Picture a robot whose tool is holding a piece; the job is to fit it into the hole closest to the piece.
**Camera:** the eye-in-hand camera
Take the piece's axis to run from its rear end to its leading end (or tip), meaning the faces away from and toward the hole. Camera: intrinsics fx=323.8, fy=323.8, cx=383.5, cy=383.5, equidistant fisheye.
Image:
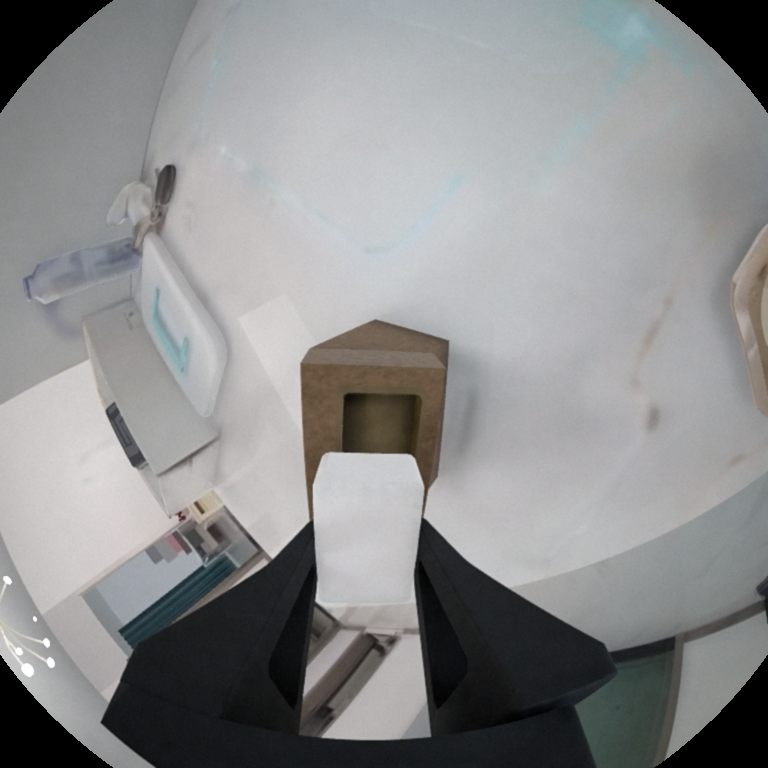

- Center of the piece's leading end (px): (365, 515)
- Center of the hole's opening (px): (378, 449)
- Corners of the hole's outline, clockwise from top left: (339, 392), (422, 394), (410, 494), (340, 494)
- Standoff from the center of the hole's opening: 38 mm
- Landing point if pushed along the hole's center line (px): (363, 461)
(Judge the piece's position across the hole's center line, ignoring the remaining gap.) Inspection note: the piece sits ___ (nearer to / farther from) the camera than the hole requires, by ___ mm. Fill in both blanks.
Farther from, 6 mm
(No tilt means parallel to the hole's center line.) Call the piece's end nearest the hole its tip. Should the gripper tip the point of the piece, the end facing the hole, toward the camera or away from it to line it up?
Toward the camera
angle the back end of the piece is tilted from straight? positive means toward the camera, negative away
+9°
